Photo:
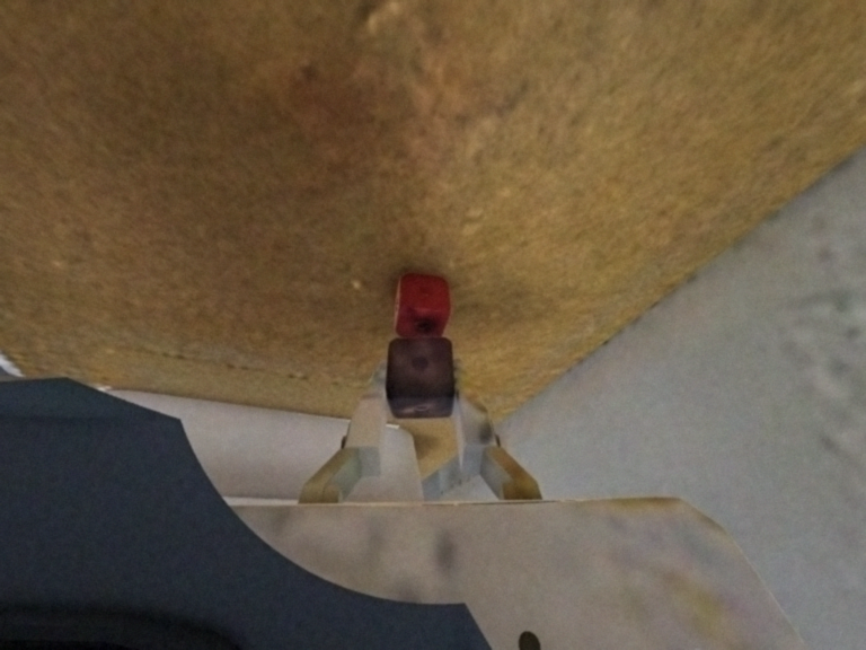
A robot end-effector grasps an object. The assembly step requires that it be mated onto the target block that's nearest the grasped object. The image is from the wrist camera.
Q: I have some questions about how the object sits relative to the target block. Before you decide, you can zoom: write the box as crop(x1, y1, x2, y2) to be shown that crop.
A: crop(320, 260, 480, 420)
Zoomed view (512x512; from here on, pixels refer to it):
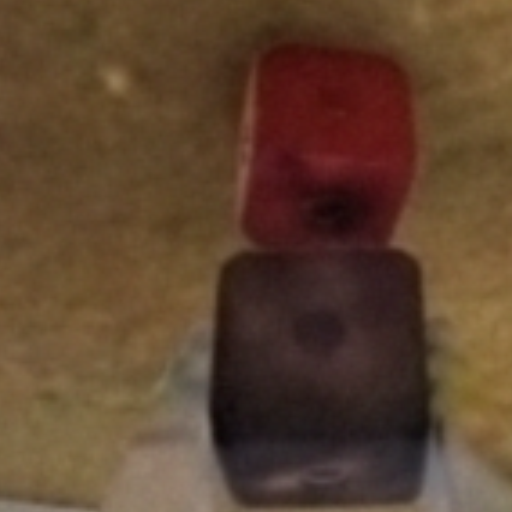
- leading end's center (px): (323, 294)
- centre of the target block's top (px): (325, 212)
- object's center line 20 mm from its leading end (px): (323, 391)
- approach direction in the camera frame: [-0.04, -0.77, 0.64]
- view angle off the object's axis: 59 deg
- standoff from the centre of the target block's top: 21.4 mm
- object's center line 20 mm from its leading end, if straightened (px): (325, 387)
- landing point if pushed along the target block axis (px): (321, 206)
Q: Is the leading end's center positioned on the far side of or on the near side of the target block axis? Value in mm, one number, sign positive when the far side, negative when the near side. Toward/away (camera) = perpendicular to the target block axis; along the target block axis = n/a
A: -1.9
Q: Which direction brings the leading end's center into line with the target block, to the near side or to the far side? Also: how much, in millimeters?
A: 1.9 mm to the far side
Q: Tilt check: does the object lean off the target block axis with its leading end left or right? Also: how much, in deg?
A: 1 deg right
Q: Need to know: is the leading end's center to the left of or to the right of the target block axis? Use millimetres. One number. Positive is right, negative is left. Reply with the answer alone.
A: -0.8
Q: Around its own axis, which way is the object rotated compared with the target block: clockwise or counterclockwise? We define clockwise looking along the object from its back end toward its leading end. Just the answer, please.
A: counterclockwise
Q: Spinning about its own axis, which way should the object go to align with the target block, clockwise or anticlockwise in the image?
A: It should go clockwise.
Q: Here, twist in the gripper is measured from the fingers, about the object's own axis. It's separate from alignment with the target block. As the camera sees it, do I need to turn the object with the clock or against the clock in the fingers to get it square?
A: with
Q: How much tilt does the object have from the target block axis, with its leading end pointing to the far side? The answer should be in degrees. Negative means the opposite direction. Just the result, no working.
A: -4
